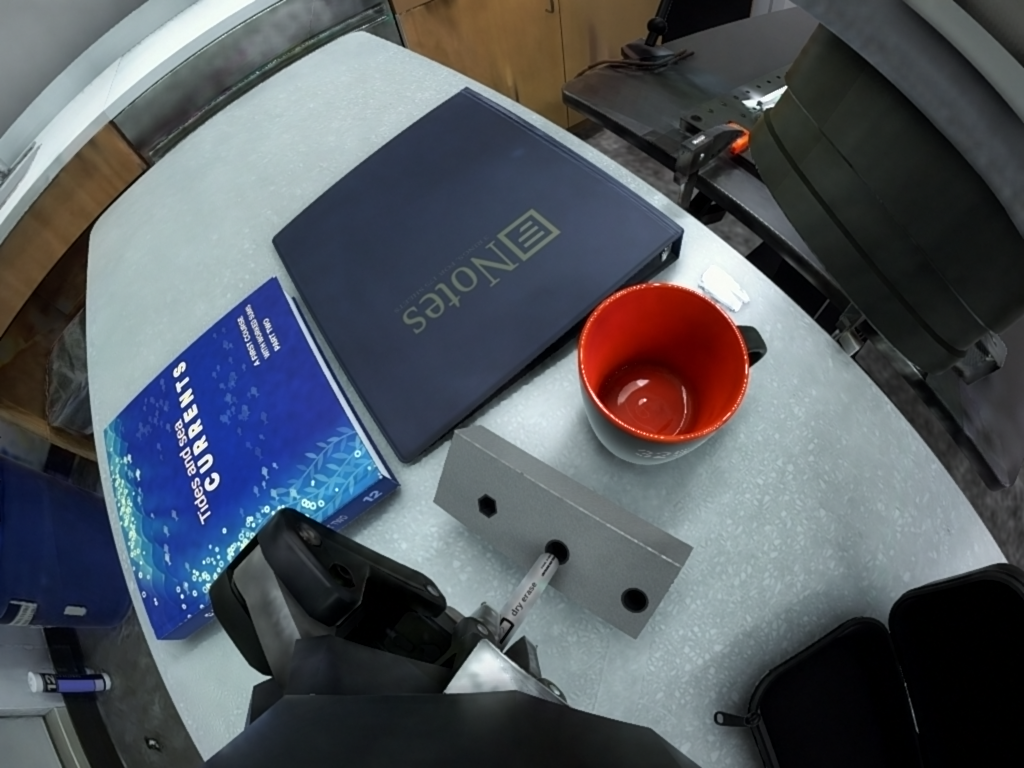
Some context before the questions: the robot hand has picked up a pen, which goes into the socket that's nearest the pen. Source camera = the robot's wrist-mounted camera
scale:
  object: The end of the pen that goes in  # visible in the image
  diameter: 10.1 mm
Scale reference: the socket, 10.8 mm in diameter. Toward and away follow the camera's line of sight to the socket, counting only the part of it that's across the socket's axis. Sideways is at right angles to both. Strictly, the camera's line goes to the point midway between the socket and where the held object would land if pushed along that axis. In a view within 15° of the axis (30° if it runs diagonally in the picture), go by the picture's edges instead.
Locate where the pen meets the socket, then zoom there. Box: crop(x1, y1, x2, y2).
crop(490, 520, 590, 620)
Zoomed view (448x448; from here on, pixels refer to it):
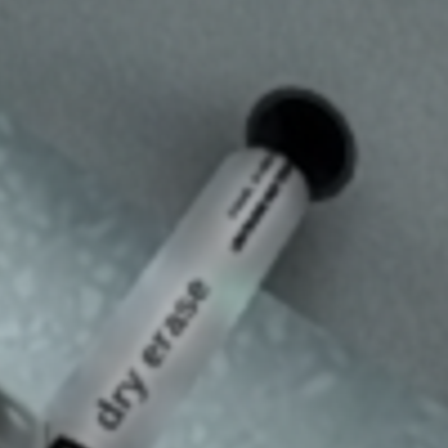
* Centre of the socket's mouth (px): (300, 145)
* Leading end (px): (265, 184)
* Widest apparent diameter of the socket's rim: 101 px
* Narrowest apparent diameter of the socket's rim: 83 px
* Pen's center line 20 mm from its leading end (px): (189, 296)
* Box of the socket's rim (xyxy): [255, 98, 346, 191]
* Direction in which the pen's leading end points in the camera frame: [0.43, -0.25, 0.87]
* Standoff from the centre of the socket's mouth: 4.4 mm
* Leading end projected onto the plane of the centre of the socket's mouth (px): (285, 169)
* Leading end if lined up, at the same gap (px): (280, 160)
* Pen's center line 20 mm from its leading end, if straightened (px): (165, 258)
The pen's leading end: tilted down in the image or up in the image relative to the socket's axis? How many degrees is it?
13 degrees up
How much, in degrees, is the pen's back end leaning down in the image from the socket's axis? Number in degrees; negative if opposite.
+13
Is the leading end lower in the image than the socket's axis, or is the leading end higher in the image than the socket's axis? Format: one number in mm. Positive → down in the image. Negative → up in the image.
+1.1
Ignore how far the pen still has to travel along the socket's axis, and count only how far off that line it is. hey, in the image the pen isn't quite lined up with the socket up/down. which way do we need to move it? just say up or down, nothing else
up
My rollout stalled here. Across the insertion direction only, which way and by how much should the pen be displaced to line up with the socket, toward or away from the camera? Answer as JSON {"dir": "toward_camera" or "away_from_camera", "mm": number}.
{"dir": "toward_camera", "mm": 3.4}
